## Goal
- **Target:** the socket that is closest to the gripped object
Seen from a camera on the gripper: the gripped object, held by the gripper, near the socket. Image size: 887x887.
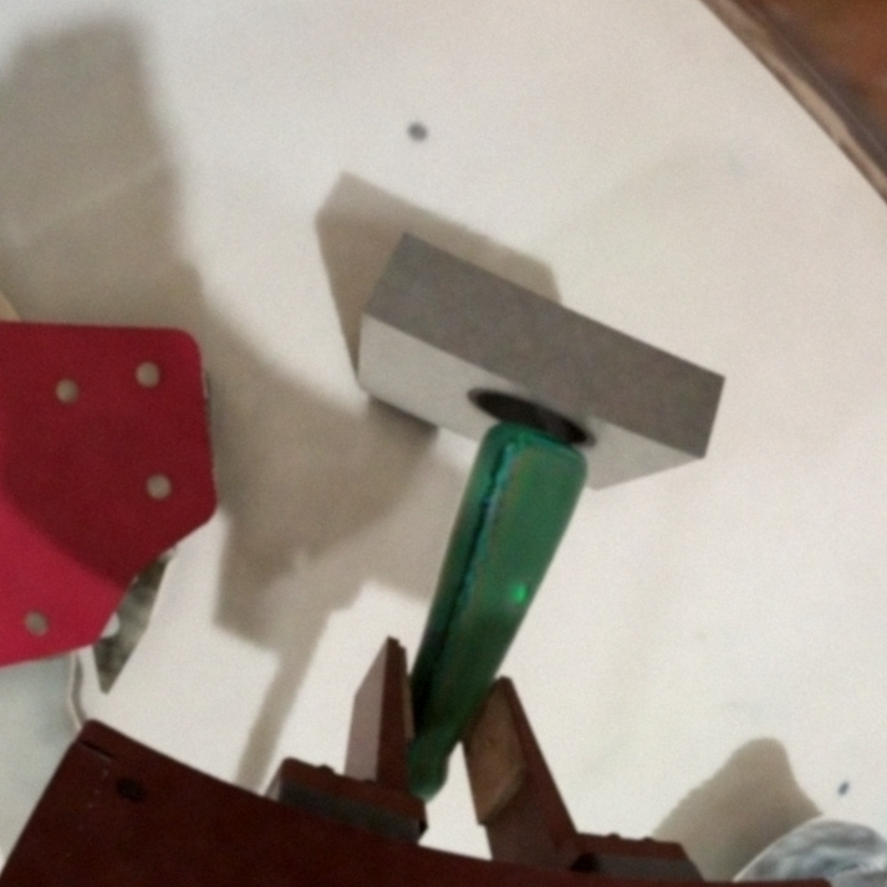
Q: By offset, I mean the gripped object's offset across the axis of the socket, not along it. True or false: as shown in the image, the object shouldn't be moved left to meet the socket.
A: False
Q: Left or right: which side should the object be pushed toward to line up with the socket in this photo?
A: left
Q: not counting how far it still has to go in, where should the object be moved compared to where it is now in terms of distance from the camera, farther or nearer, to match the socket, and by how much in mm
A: farther, 8.0 mm
